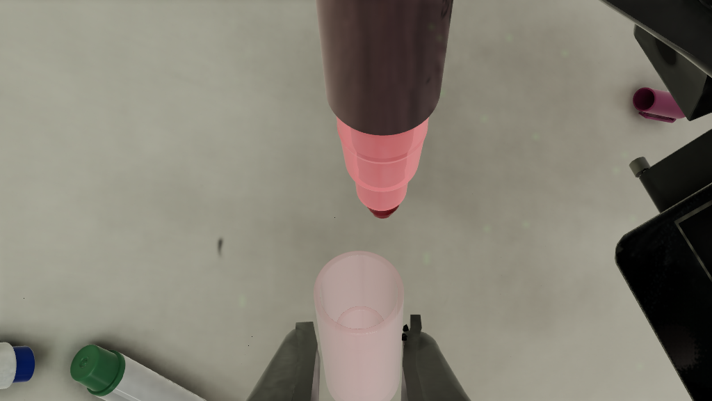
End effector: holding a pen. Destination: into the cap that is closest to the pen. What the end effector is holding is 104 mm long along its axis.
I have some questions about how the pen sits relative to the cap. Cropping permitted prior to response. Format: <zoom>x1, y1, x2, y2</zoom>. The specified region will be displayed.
<zoom>210, 0, 590, 380</zoom>
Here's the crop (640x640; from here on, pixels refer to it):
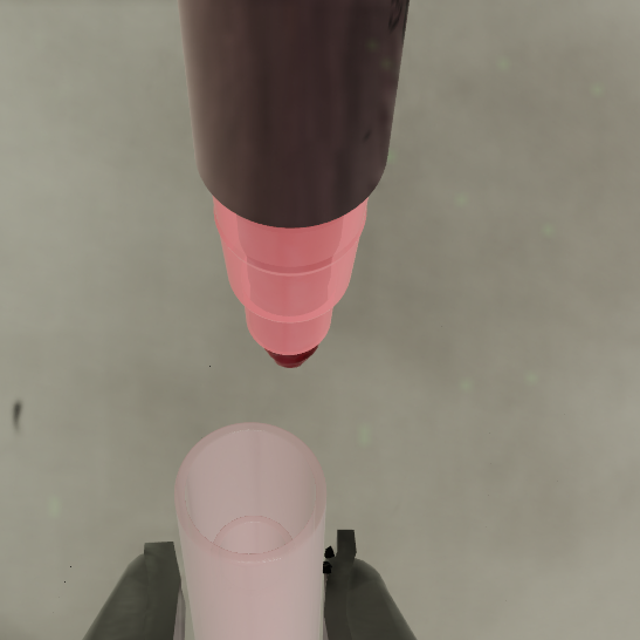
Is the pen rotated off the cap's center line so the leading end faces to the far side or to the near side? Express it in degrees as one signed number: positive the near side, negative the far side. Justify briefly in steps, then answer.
Leading end at (291, 358)
30 mm back along its center line: (296, 109)
If it were straight, that would be at (295, 106)
The difference has a component of 3.0 px to the near side
At about 14.36 px/mm, that's 3.0 / 14.36 = 0.2 mm
Its back end leans asin(0.2 / 30) = 0° that way
=> 0
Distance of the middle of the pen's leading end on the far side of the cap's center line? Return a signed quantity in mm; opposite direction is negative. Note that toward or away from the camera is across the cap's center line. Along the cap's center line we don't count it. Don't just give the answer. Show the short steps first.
Leading end at (291, 358), cap at (250, 490)
Gap along the axis ≈ 14.1 mm
Pushed straight in, it lands at (290, 436)
Its miss has a component of 53.5 px to the far side
Scale that way ≈ 11.1 px/mm
Offset = 53.5 / 11.1 = 4.8 mm
=> +4.8
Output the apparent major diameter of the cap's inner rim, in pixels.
131
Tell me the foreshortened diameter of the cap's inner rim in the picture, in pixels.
122
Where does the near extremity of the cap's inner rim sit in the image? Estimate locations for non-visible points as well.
(250, 553)
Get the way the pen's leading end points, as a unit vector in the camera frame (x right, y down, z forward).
[0.02, 0.47, 0.88]
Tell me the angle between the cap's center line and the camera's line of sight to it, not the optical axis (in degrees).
22
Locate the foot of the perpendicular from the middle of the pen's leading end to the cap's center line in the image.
(246, 417)
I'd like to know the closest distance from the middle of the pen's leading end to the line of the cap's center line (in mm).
5.9
